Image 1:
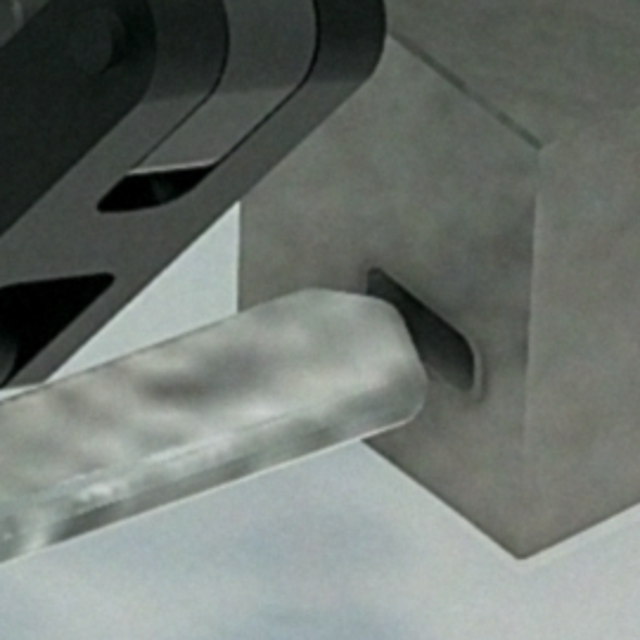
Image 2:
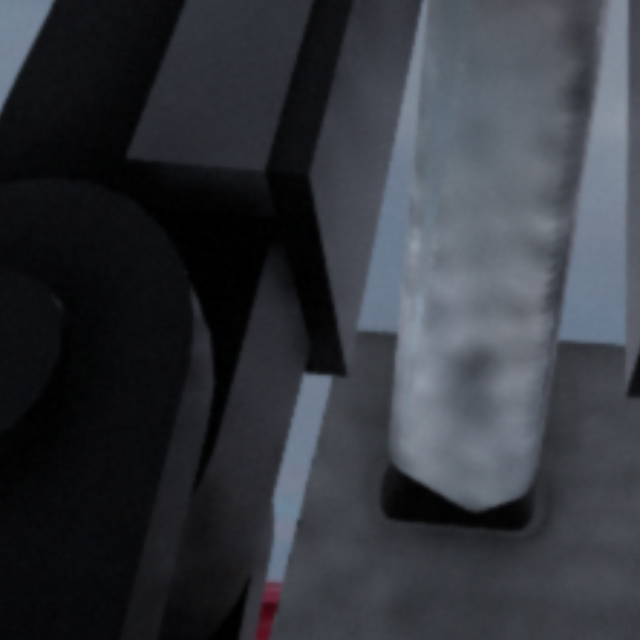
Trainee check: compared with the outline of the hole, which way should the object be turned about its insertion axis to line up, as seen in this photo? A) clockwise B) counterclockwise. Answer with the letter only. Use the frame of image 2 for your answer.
B
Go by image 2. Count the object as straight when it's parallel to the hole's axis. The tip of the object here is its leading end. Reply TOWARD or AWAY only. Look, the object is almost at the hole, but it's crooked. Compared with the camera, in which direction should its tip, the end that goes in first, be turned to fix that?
TOWARD
